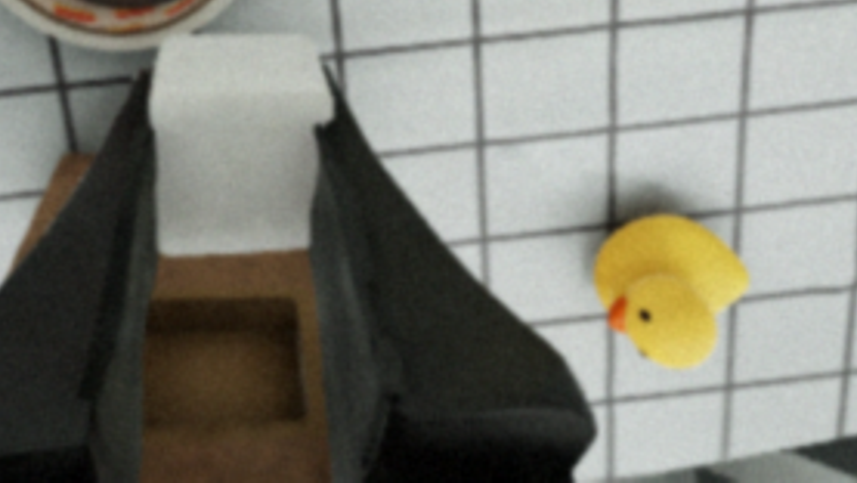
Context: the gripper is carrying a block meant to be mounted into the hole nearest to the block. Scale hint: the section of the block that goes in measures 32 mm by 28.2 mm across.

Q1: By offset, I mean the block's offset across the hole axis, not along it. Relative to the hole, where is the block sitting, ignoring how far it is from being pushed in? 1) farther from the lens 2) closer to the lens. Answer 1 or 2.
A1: 2

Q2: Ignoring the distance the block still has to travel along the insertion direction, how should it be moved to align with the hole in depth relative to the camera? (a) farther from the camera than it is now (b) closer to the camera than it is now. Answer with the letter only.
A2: a

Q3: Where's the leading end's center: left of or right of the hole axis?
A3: right

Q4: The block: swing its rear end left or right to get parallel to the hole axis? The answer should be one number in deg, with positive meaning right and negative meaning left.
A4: 1

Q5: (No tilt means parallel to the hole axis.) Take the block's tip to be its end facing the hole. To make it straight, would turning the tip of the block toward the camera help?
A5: Yes

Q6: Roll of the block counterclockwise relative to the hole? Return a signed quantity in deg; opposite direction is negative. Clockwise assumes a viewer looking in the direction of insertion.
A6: 1

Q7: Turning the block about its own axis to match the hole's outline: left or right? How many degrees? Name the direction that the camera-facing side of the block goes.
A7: left, 1 deg
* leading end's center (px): (240, 206)
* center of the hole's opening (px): (219, 354)
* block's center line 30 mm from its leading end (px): (239, 74)
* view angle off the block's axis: 51 deg
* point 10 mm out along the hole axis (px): (219, 316)
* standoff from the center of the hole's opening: 41.2 mm
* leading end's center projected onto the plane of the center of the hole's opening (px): (239, 375)
